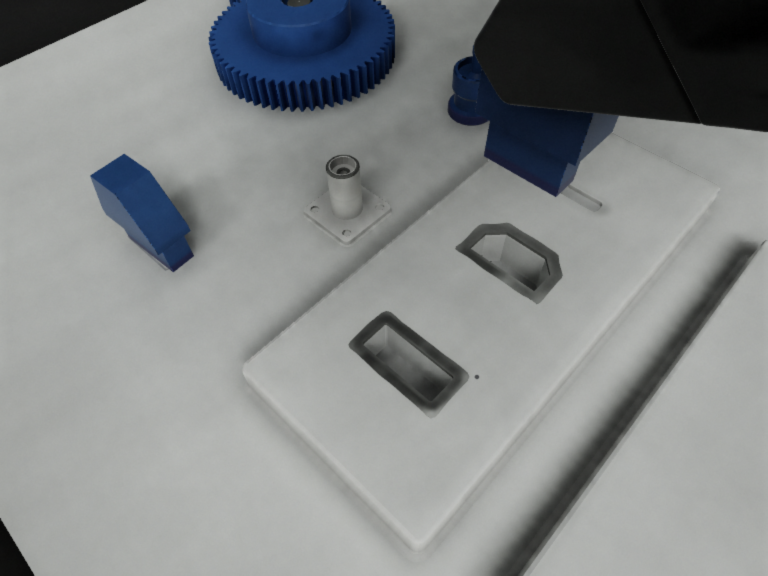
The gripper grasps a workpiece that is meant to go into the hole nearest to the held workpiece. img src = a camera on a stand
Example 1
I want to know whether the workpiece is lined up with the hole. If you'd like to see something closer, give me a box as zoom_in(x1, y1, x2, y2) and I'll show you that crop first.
zoom_in(390, 120, 650, 380)
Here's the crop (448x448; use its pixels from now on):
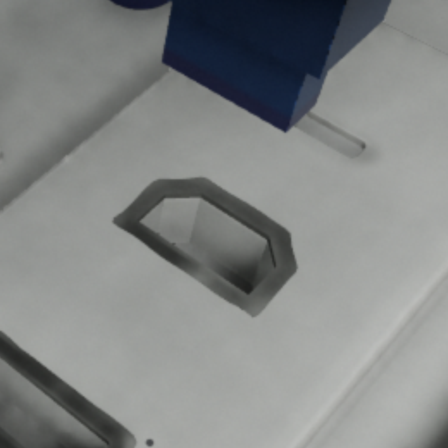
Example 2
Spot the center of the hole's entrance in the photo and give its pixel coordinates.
[213, 235]
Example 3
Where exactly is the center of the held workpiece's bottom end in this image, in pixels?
[242, 78]
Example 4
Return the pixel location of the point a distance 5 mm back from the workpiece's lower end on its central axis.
[251, 43]
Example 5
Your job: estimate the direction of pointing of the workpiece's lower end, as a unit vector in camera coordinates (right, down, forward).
[0.02, 0.57, 0.82]
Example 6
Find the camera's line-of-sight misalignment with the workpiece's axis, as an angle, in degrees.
49
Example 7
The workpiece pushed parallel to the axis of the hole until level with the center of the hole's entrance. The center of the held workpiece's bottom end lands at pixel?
[202, 229]
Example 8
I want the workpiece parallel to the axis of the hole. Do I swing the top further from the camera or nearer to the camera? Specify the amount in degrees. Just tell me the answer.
0°
